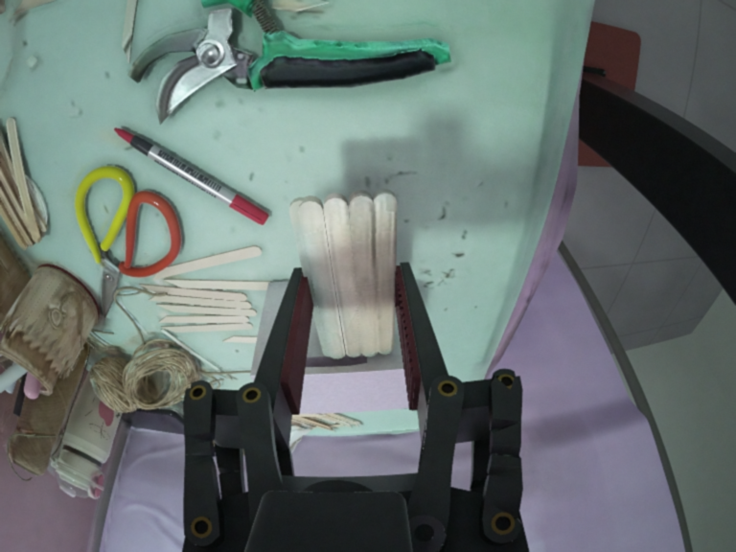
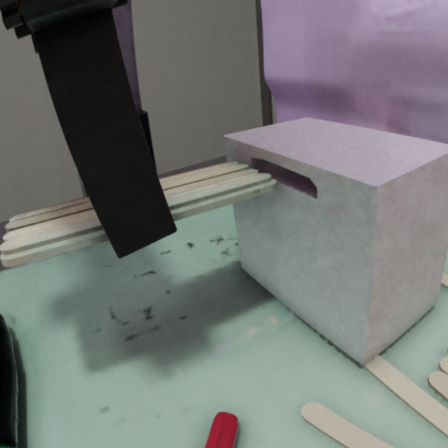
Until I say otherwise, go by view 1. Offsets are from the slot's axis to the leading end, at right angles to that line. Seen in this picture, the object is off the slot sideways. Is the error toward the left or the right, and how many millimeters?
Toward the right, 18.9 mm

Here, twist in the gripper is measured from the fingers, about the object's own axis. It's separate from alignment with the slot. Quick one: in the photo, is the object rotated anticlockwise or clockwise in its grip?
It's rotated anticlockwise in its grip.

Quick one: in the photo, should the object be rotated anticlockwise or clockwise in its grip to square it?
It should be rotated clockwise in its grip.

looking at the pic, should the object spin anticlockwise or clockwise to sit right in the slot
clockwise

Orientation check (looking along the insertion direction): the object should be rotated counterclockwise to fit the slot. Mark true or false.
False

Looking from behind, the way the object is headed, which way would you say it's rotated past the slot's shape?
Counterclockwise.
